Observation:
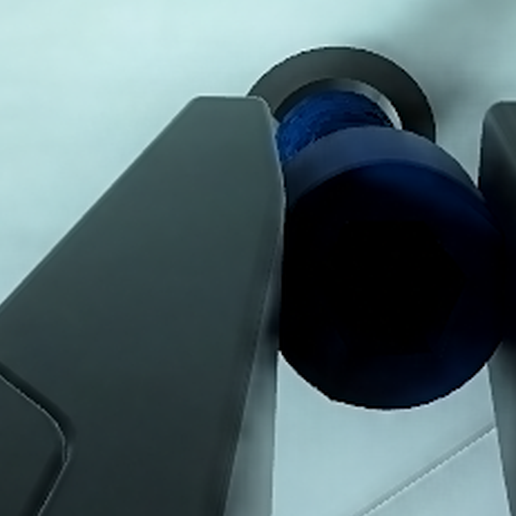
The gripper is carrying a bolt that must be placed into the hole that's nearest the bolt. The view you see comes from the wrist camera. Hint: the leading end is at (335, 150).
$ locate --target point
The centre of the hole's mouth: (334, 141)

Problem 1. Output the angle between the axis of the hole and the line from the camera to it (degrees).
26°
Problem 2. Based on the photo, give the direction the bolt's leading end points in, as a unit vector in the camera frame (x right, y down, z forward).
[0.00, -0.04, 1.00]
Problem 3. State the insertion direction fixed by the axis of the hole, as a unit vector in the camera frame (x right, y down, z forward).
[-0.01, -0.25, 0.97]
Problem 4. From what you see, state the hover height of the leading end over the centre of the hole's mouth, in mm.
1.7 mm
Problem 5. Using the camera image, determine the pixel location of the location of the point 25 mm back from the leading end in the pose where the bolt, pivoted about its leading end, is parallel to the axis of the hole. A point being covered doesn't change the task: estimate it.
(381, 367)
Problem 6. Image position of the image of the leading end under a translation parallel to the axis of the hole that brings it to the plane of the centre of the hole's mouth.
(332, 138)
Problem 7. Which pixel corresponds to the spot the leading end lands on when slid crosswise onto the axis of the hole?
(337, 153)
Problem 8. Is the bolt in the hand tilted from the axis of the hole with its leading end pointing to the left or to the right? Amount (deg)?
left, 2°
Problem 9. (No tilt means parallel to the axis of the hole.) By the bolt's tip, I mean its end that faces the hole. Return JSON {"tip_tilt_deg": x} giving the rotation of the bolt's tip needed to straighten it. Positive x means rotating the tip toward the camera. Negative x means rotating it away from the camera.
{"tip_tilt_deg": 12}
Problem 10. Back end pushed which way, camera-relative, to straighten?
Away from the camera.
